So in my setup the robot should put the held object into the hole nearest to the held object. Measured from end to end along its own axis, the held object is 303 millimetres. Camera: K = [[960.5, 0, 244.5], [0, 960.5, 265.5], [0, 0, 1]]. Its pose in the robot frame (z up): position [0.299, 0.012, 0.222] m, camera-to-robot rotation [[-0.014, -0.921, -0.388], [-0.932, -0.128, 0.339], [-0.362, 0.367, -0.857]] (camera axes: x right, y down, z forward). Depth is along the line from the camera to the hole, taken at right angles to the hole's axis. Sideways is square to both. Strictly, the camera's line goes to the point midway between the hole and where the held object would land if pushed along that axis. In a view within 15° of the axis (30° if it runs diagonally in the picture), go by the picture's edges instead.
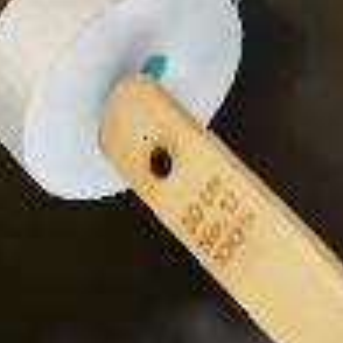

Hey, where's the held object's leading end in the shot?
[115, 103]

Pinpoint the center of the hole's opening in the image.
[140, 97]

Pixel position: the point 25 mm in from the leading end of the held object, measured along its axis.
[184, 175]

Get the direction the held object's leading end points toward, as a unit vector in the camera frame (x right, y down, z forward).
[-0.64, -0.67, 0.37]

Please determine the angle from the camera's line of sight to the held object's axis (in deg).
56°

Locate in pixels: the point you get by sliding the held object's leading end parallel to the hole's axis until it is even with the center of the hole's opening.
[110, 97]

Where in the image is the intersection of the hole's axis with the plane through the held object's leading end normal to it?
[146, 102]

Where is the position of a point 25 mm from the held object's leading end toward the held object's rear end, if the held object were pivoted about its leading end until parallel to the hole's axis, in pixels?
[184, 173]

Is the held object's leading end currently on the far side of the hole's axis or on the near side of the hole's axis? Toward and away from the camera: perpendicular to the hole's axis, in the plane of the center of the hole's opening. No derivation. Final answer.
near side

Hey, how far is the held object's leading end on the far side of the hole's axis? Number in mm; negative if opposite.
-8.1

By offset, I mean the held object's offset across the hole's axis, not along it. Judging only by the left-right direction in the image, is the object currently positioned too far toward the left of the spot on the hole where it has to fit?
Yes

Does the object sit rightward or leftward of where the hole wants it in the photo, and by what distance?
Leftward, 5.0 mm

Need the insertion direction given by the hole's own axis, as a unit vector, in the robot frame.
[0.46, 0.81, -0.36]

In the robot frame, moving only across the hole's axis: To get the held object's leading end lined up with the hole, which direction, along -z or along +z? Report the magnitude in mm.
-z, 8.9 mm

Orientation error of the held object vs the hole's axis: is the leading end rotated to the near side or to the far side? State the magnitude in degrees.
near side, 2°

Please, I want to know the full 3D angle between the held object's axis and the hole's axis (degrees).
2°
